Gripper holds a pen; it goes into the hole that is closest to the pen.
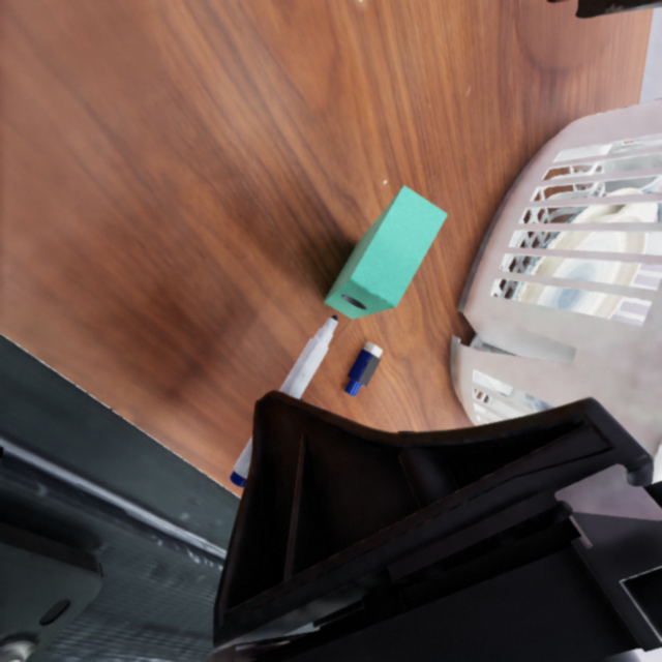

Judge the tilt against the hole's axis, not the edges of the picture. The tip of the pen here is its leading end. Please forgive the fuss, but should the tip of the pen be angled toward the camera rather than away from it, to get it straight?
Yes
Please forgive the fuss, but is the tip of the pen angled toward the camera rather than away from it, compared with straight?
No
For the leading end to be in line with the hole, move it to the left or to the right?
Right
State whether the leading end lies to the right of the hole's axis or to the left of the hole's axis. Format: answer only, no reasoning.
Left
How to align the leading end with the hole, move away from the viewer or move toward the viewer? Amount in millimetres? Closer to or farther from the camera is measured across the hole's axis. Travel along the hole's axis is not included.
Hard to tell from this view: probably between 0 mm and 11 mm away. A closer look or another angle would help.
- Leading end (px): (335, 315)
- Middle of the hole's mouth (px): (354, 302)
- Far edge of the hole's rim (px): (352, 304)
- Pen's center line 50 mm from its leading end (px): (279, 410)
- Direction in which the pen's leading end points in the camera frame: [0.50, -0.85, 0.16]
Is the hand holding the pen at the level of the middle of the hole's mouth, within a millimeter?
No
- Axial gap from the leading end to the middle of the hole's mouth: 11 mm
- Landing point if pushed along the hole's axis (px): (347, 296)
